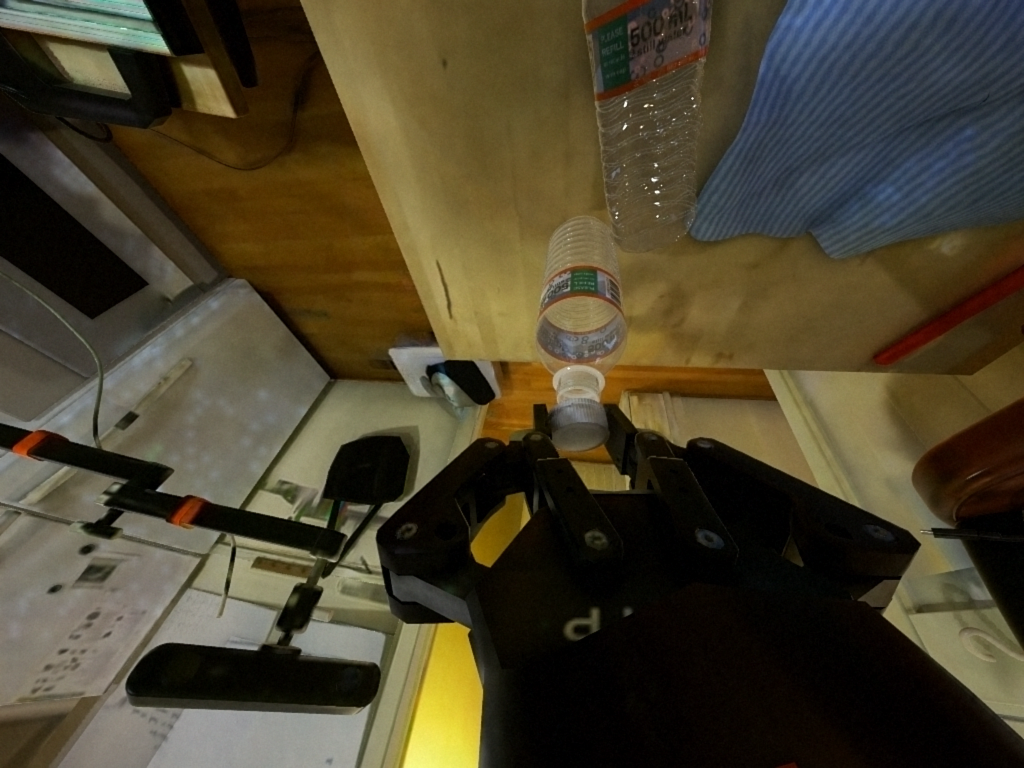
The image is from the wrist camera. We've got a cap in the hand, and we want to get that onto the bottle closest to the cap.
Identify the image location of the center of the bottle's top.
(577, 400)
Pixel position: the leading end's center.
(575, 415)
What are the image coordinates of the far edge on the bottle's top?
(577, 413)
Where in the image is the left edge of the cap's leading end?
(547, 417)
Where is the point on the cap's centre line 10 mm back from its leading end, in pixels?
(578, 430)
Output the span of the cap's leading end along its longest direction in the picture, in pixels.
58
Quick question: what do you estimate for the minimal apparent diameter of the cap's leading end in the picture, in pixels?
32
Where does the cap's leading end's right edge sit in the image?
(604, 412)
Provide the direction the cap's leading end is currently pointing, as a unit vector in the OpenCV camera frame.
[0.00, -0.75, 0.66]
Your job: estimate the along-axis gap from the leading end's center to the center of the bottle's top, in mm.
18.1
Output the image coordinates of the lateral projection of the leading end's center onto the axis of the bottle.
(577, 426)
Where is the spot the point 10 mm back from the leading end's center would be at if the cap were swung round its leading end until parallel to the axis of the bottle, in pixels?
(575, 431)
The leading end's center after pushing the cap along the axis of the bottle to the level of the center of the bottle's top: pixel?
(576, 389)
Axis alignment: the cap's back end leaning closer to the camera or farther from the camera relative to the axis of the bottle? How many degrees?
1° closer
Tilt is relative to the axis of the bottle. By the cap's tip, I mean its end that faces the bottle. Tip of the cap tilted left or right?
Left
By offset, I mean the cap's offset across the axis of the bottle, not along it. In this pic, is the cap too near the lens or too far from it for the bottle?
Too near
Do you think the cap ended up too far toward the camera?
Yes
